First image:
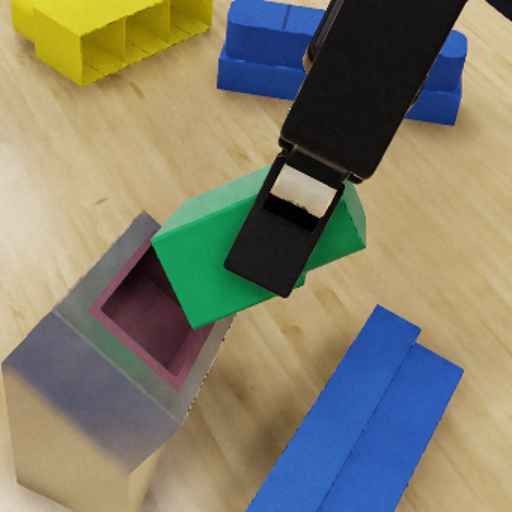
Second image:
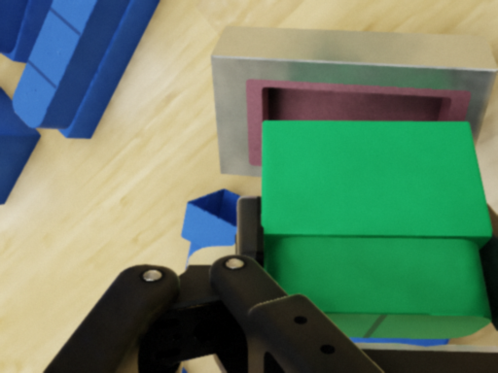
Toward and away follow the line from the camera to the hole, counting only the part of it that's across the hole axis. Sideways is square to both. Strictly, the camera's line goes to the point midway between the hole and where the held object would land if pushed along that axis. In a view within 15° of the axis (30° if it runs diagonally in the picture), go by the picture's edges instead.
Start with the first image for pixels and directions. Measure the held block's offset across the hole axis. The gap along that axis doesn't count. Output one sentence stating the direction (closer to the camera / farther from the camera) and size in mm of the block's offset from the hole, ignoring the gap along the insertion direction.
The block is 2.1 mm farther from the camera.
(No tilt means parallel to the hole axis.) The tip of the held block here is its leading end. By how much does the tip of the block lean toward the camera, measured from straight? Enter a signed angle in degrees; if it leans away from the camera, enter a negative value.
10.0°
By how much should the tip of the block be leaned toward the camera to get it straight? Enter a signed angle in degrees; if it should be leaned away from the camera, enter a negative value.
-10.0°
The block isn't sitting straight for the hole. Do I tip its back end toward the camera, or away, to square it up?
Toward
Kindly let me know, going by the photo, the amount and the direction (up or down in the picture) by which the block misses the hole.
Up, 4.6 mm
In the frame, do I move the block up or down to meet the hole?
down
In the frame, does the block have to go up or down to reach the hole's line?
It has to go down in the frame.
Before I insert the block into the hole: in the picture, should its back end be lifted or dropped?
Lifted
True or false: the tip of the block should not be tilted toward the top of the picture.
True
